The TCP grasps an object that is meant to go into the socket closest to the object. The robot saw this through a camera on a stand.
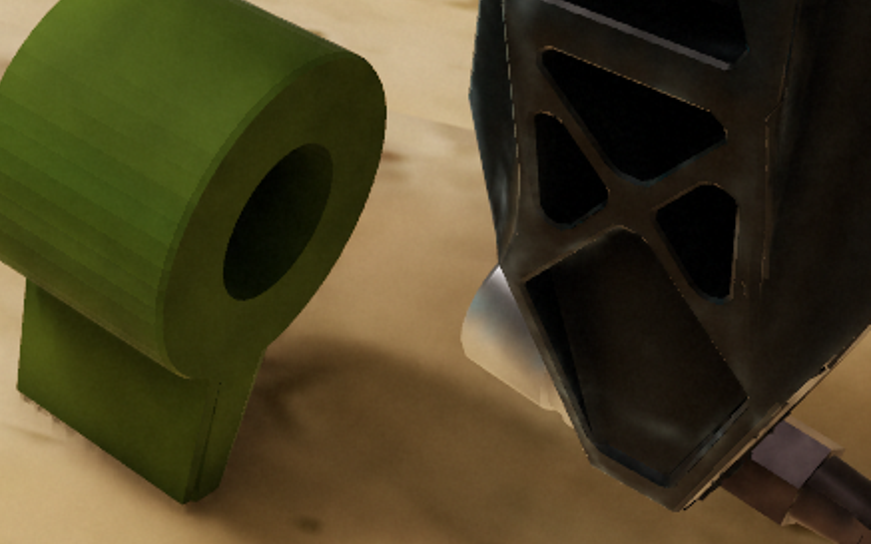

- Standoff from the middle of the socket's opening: 21 mm

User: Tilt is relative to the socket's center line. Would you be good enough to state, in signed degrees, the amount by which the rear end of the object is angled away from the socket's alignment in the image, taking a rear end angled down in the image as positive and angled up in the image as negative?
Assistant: +4°
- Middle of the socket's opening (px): (279,222)
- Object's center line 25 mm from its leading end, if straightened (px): (822,463)
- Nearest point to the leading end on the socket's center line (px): (491,341)

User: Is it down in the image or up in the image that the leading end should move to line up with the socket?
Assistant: Down

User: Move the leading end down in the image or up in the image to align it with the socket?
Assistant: Down
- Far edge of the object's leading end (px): (528,305)
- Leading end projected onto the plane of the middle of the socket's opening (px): (288,175)

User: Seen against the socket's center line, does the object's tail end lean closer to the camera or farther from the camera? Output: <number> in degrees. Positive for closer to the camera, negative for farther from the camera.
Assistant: 2

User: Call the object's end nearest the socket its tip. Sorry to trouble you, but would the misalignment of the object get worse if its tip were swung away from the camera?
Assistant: Yes

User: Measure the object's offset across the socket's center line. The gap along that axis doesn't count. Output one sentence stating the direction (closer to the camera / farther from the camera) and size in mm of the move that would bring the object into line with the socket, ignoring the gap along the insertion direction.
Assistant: Move it 3 mm farther from the camera.

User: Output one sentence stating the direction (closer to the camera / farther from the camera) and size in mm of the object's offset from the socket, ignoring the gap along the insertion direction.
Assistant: The object is 3 mm closer to the camera.
